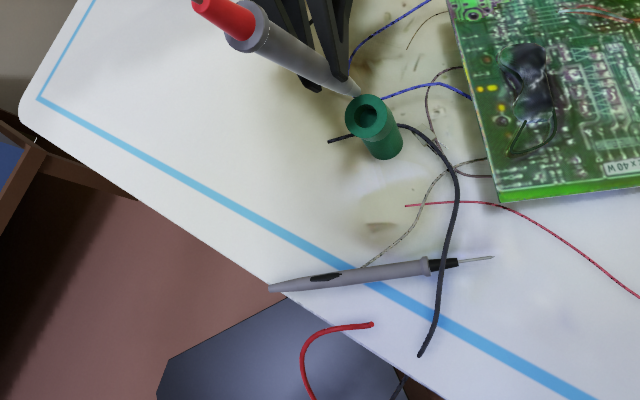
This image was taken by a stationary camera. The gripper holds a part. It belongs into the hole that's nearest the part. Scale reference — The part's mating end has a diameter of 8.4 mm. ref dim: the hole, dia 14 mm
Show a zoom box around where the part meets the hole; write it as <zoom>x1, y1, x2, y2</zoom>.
<zoom>310, 40, 420, 150</zoom>
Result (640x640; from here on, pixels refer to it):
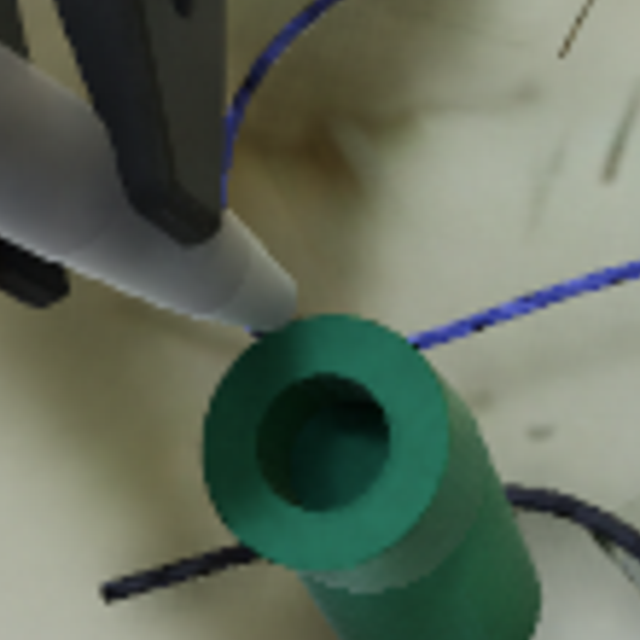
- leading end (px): (269, 301)
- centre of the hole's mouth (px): (322, 442)
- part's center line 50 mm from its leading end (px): (101, 202)
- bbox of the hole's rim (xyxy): [256, 373, 389, 511]
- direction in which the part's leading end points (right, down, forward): [0.36, -0.12, 0.93]
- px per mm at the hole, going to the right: 9.5

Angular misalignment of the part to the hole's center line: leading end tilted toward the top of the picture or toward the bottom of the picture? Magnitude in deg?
up, 3.1 degrees

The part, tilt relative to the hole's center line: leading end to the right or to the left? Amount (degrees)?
right, 1.3 degrees

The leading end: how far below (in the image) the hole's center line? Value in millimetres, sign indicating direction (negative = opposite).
-13.4

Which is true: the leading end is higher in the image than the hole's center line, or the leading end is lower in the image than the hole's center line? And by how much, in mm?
higher, 13.4 mm
